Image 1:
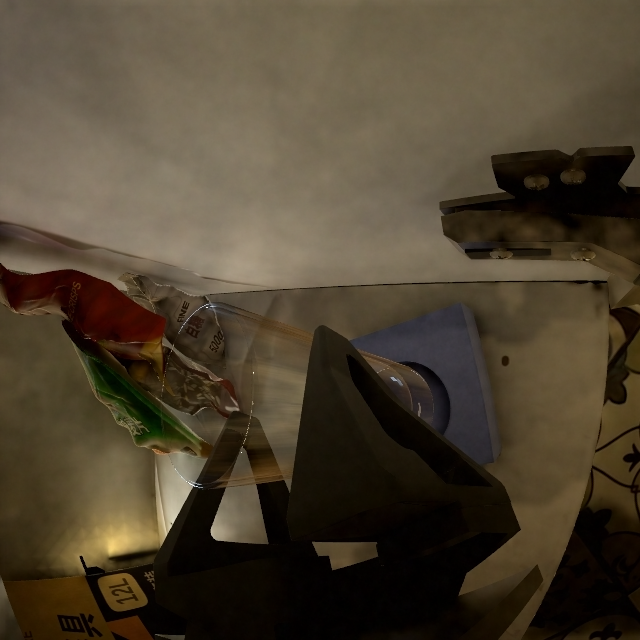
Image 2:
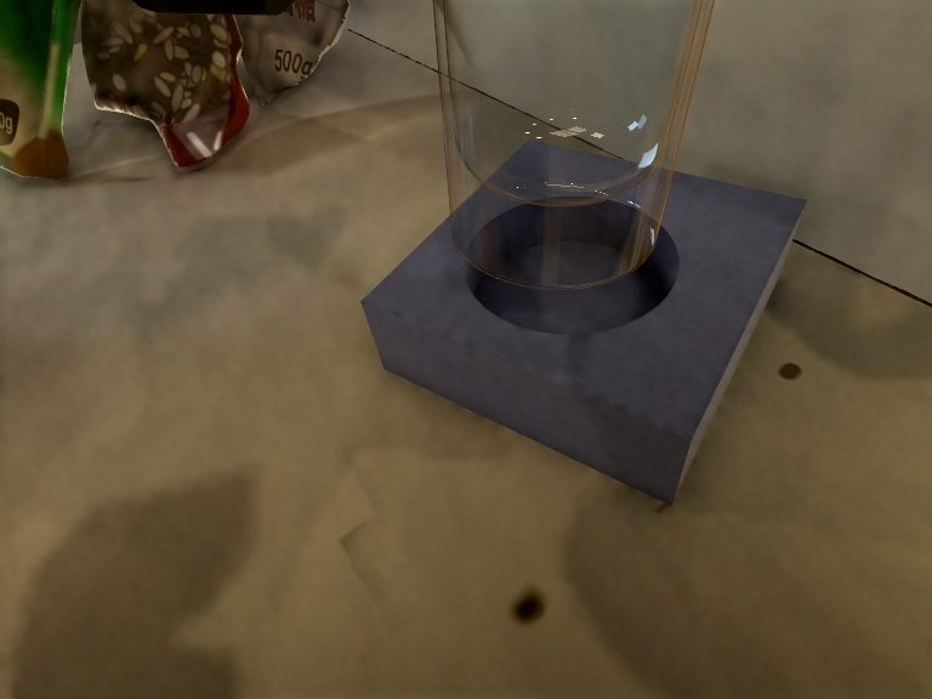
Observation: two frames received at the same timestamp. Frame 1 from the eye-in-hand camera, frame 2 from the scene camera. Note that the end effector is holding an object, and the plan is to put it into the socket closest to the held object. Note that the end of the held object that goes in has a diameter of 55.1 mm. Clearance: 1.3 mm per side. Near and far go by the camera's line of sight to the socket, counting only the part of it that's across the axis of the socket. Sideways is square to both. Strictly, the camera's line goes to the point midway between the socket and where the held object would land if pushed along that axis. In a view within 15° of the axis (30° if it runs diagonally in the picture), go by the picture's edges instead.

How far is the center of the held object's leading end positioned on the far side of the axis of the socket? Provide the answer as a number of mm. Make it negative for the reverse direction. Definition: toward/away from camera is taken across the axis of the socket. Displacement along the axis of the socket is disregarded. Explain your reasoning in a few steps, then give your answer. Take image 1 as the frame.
Image 1: leading end at (392, 409), socket at (404, 409)
Image 2: leading end at (551, 232), socket at (568, 257)
Let g be the gap along the axis, d the offset away from image 1's camera, and s the offset downward in image 1
s ≈ -1.6 mm
In image 1 it looks 7.5 mm out along the axis: 0.44 g + 0.9 d + 0.01 s = 7.5
In image 2 it looks 6.7 mm out along the axis: 0.77 g + 0.26 d - 0.58 s = 6.7
Solving: g = 5.6 mm, d = 5.6 mm
Answer: 5.6
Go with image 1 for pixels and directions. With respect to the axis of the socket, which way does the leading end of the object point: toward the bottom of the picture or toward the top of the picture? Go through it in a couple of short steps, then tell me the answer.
Leading end at (392, 409)
50 mm back along its center line: (342, 407)
If it were straight, that would be at (342, 420)
The difference has a component of 12.5 px toward the top of the picture
At about 2.1 px/mm, that's 12.5 / 2.1 = 6.0 mm
Its tail end leans asin(6.0 / 50) = 7° that way, so its leading end points toward the bottom of the picture
Answer: down
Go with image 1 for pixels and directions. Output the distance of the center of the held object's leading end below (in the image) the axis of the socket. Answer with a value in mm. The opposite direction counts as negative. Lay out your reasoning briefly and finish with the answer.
Leading end at (392, 409), socket at (404, 409)
Gap along the axis ≈ 5.5 mm
Pushed straight in, it lands at (396, 408)
Its miss has a component of 2.6 px toward the top of the picture
Scale that way ≈ 1.63 px/mm
Offset = 2.6 / 1.63 = 1.6 mm
Answer: -1.6
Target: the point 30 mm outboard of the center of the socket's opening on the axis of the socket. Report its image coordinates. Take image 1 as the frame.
(380, 415)
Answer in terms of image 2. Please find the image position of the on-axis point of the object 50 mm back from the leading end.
(567, 30)
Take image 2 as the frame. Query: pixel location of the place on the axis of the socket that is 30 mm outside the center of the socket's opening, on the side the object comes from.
(569, 158)
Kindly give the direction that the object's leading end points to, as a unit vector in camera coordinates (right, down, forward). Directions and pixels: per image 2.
[0.03, 0.73, 0.68]
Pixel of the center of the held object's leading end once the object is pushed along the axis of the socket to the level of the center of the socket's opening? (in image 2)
(552, 248)
